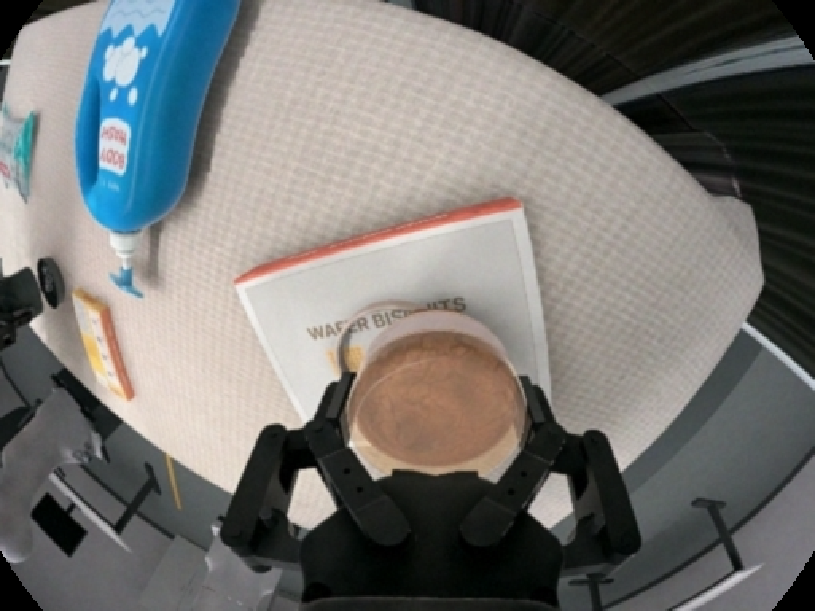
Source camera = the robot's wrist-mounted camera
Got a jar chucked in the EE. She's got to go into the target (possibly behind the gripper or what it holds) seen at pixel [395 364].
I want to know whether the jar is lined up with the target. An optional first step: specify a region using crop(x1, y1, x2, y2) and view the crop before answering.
crop(260, 220, 650, 610)
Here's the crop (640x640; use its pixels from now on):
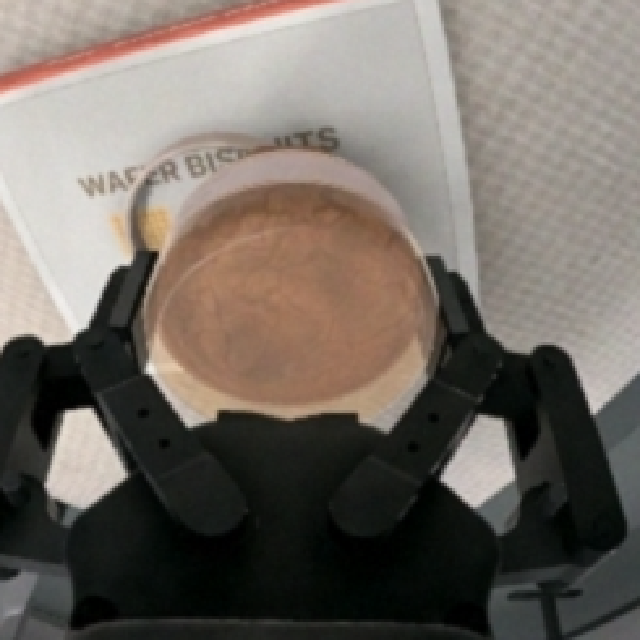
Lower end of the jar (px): (288, 240)
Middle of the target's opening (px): (223, 237)
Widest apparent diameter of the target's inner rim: 195 px
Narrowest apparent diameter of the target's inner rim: 158 px
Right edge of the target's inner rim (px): (320, 254)
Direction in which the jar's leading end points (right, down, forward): [0.07, -0.31, 0.95]
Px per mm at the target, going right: 2.5
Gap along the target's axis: 8.9 mm
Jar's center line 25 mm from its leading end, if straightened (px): (285, 283)
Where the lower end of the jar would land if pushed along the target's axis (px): (289, 227)

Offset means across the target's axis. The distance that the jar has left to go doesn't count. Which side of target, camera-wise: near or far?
Near.

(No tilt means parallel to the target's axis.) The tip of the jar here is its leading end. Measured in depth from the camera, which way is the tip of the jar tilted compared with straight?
Away from the camera

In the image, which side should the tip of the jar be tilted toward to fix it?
Right

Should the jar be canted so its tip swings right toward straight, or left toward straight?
Right
